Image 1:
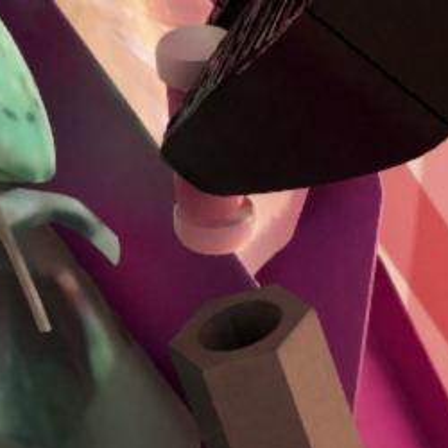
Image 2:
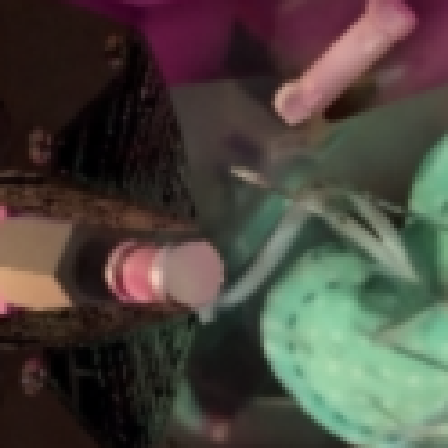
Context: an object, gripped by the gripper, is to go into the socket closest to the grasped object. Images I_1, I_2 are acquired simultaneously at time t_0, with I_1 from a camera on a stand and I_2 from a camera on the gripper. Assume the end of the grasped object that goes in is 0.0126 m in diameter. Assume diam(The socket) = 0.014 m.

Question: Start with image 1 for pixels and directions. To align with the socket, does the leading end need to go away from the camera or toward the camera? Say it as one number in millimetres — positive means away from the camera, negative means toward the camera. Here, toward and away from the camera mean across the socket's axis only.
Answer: 1.1

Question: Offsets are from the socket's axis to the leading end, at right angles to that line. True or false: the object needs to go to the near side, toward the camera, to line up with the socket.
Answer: False

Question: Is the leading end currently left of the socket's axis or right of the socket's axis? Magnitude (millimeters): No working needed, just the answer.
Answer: Right, 1.4 mm

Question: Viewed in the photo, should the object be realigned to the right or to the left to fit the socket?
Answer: Left

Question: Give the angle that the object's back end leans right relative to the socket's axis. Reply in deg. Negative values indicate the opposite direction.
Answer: 15

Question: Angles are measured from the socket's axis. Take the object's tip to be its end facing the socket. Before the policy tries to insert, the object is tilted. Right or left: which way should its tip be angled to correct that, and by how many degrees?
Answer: Right, 15 degrees

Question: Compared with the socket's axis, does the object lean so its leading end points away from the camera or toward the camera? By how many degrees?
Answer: Away, 6 degrees

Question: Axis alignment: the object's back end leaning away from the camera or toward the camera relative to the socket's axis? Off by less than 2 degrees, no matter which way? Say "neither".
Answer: Toward

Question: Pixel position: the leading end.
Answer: [216, 235]

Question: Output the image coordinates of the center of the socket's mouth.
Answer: [239, 325]

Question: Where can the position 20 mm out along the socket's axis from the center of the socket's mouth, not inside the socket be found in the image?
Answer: [200, 219]

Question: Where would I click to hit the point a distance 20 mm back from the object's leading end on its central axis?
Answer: [211, 122]

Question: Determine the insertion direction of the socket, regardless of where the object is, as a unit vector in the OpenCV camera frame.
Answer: [0.34, 0.82, 0.47]

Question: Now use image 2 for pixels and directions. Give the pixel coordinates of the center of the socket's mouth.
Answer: [101, 268]

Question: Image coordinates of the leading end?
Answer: [134, 271]

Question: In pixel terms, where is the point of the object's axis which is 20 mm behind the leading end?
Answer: [161, 277]

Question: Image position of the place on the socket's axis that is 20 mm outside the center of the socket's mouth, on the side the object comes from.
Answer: [148, 275]

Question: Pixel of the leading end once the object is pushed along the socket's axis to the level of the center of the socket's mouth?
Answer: [94, 266]

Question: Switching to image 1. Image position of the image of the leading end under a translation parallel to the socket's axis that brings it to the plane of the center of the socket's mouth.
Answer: [249, 325]
